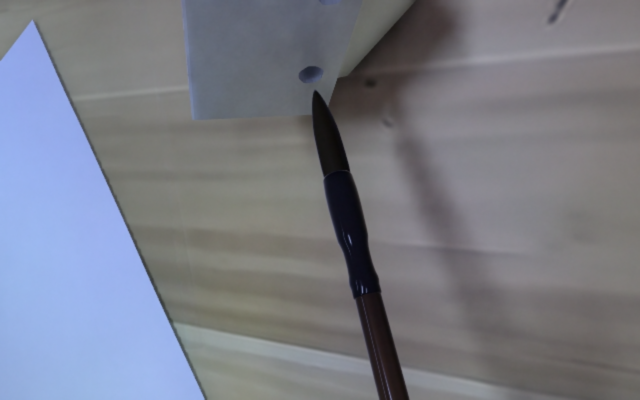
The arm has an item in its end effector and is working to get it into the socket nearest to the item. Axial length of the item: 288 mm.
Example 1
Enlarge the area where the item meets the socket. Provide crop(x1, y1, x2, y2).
crop(250, 40, 400, 190)
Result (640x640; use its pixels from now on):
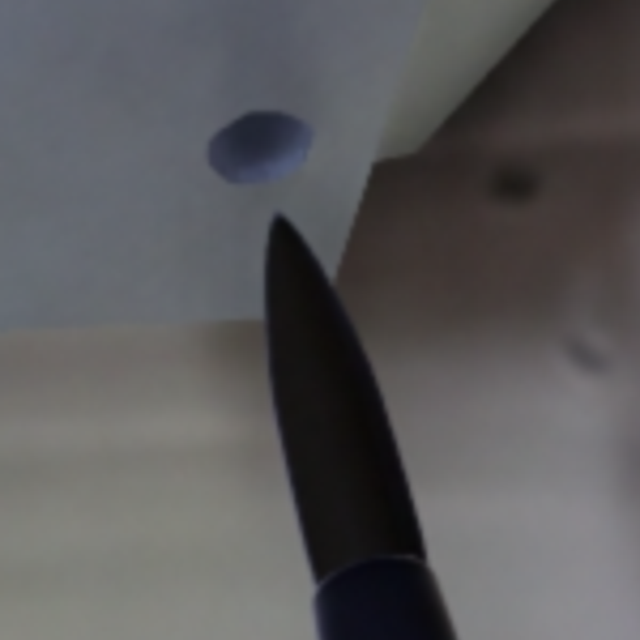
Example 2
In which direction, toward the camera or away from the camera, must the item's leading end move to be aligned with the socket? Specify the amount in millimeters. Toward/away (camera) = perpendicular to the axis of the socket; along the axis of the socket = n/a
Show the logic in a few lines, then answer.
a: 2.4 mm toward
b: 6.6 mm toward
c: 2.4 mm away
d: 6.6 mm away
Leading end at (277, 213), socket at (259, 148)
Gap along the axis ≈ 1.4 mm
Pushed straight in, it lands at (273, 199)
Its miss has a component of 52.9 px away from the camera
Scale that way ≈ 7.98 px/mm
Offset = 52.9 / 7.98 = 6.6 mm
=> b
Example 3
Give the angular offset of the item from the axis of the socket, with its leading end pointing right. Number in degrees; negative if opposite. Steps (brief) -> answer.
Leading end at (277, 213)
30 mm back along its center line: (357, 526)
If it were straight, that would be at (352, 529)
The difference has a component of 5.4 px right
At about 13.32 px/mm, that's 5.4 / 13.32 = 0.4 mm
Its tail end leans asin(0.4 / 30) = 1° that way, so its leading end points left
=> -1
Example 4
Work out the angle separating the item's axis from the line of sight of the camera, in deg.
52 degrees
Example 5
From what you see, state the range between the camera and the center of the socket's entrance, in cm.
16.3 cm
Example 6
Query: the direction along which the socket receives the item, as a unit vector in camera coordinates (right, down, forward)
[-0.19, -0.89, 0.41]
